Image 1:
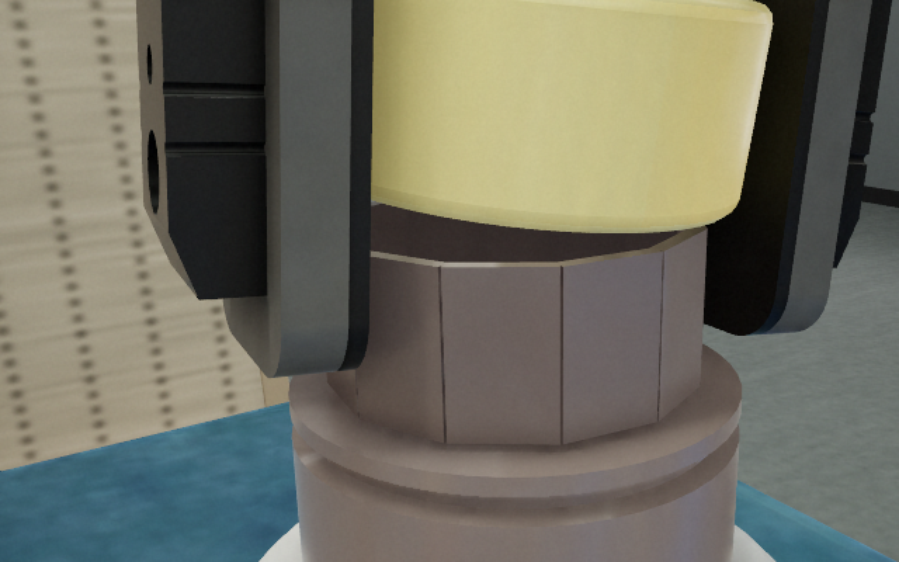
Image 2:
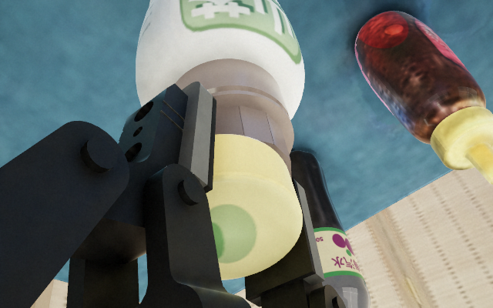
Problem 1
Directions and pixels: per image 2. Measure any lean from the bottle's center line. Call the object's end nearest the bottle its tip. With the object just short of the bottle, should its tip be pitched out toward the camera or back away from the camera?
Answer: Out toward the camera
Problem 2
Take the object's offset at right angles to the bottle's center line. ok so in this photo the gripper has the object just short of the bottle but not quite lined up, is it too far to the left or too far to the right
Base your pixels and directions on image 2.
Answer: too far to the left
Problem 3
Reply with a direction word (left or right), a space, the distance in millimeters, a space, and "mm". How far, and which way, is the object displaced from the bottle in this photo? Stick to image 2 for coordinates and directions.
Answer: left 4 mm
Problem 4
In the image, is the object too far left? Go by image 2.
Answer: Yes
